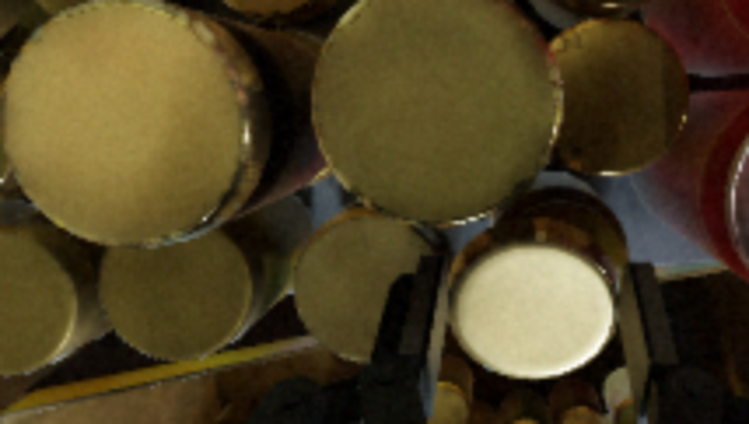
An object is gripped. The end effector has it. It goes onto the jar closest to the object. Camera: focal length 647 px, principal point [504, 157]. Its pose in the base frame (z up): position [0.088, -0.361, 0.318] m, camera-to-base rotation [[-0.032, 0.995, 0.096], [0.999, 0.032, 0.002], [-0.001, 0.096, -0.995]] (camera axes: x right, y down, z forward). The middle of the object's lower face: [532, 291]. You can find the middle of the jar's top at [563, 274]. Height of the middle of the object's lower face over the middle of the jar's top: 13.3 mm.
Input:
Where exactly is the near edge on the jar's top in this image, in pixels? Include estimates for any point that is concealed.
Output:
[548, 209]

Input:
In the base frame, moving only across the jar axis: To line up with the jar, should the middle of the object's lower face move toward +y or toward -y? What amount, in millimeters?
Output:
+y, 10.4 mm

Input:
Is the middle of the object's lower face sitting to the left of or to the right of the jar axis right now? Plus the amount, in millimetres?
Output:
Left, 10.5 mm

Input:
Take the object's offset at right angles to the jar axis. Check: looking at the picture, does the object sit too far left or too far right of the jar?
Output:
Too far left

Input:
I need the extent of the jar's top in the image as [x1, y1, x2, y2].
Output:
[495, 207, 631, 340]

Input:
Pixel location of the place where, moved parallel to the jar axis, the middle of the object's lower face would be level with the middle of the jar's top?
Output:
[530, 279]

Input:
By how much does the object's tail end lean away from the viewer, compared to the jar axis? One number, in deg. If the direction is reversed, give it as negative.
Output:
17

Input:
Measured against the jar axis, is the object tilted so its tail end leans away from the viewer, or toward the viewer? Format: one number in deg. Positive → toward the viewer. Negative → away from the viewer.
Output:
-17

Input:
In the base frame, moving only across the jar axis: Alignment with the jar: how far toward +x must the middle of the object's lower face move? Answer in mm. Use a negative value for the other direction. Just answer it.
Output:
-1.7

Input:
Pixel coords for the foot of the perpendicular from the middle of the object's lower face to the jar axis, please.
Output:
[567, 287]

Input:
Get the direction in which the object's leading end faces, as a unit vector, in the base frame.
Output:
[-0.30, 0.02, -0.95]

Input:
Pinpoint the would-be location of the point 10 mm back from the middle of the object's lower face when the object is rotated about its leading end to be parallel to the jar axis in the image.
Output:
[534, 302]

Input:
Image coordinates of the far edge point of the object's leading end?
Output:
[551, 358]

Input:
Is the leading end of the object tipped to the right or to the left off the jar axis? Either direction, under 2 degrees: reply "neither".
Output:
Right
